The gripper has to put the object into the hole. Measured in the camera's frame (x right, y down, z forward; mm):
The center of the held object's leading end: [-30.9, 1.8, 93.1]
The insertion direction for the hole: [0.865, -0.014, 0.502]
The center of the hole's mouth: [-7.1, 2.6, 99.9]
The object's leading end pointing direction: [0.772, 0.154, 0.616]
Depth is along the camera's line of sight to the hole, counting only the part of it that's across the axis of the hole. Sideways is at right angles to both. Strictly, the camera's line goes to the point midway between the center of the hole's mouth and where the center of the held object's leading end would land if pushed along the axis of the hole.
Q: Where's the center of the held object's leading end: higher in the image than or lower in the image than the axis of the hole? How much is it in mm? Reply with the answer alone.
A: 1.3 mm higher
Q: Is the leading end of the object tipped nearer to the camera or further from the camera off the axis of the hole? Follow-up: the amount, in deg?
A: 9° further
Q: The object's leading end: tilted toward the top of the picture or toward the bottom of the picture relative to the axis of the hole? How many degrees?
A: 9° down
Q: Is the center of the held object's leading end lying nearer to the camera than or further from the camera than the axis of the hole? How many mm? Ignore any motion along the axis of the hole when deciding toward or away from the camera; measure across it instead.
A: 6.0 mm further
